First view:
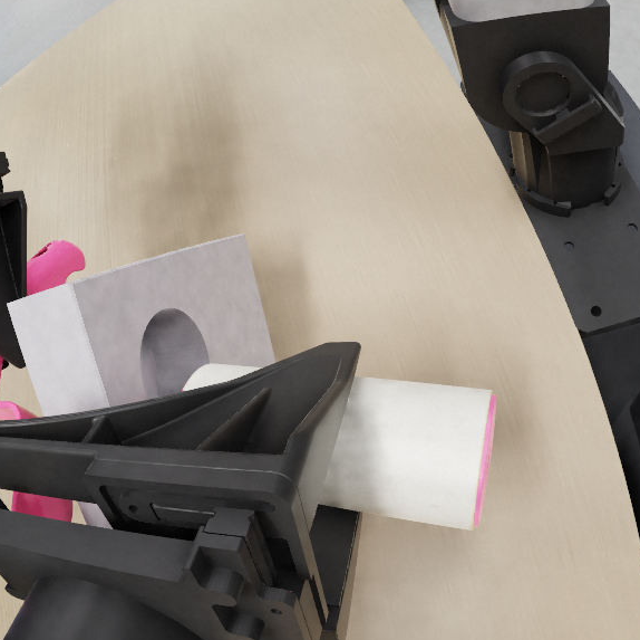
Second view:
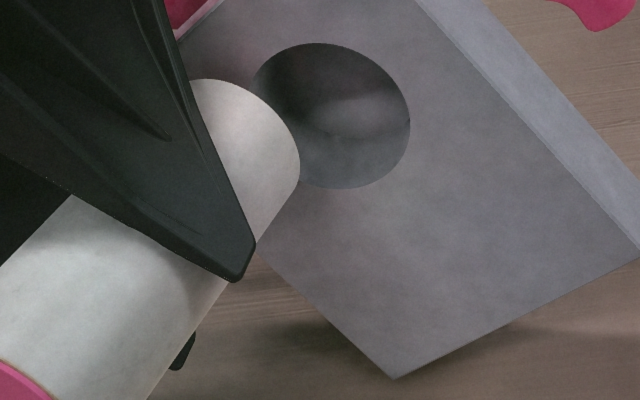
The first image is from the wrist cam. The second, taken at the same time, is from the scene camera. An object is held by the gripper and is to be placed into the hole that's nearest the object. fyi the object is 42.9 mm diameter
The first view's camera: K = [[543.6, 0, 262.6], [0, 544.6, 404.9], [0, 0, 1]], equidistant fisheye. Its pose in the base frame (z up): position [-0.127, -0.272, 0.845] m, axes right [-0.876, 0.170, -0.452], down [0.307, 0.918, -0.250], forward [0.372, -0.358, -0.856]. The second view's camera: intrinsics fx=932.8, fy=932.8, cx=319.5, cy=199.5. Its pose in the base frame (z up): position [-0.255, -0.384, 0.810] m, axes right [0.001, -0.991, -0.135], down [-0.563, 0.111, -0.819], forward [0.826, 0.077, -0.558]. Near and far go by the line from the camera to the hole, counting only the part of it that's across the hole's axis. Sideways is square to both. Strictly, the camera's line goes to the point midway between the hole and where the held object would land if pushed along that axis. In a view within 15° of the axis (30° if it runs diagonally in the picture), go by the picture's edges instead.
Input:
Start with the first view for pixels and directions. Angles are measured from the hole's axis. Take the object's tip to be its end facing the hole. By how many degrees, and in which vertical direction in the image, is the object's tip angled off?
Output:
10° up

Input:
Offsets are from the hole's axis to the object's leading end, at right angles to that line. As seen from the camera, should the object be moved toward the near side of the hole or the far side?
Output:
far
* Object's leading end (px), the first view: [205, 421]
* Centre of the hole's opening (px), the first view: [178, 367]
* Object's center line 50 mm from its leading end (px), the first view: [333, 440]
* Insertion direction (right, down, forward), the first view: [-0.89, 0.07, 0.45]
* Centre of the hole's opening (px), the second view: [326, 119]
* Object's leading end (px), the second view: [231, 143]
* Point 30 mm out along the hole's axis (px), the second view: [299, 178]
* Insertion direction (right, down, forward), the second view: [0.24, -0.57, 0.78]
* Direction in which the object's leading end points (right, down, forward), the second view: [0.40, -0.60, 0.69]
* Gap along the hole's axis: 15.8 mm
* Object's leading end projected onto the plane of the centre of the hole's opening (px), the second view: [248, 114]
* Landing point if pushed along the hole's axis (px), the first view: [170, 424]
